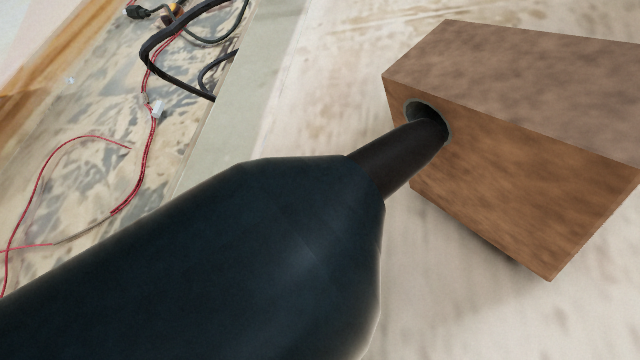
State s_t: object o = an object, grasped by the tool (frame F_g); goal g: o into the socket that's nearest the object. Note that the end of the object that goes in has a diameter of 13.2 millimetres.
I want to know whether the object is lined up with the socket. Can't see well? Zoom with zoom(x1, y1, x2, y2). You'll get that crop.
zoom(250, 40, 520, 310)
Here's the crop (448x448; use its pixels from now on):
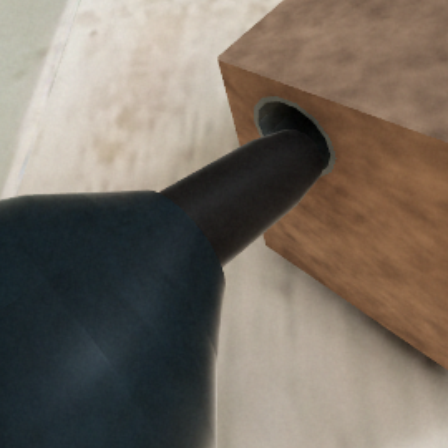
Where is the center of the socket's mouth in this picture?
(291, 138)
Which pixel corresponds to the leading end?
(296, 156)
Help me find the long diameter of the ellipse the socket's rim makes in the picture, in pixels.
89 px
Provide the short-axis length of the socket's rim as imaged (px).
47 px
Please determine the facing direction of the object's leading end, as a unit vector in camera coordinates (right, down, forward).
[0.80, -0.52, 0.31]
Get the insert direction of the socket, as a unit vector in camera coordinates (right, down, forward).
[0.74, -0.66, 0.11]
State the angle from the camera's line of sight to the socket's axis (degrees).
61 degrees
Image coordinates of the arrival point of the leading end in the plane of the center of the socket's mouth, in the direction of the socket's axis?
(305, 148)
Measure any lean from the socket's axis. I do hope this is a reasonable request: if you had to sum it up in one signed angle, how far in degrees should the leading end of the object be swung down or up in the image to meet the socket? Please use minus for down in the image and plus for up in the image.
+7°
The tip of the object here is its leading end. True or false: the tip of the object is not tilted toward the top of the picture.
True
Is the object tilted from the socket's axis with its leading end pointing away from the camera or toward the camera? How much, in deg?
away, 13 degrees
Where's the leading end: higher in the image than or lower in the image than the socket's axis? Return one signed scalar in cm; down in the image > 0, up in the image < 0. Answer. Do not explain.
0.3
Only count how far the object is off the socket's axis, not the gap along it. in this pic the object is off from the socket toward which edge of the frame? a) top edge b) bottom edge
b
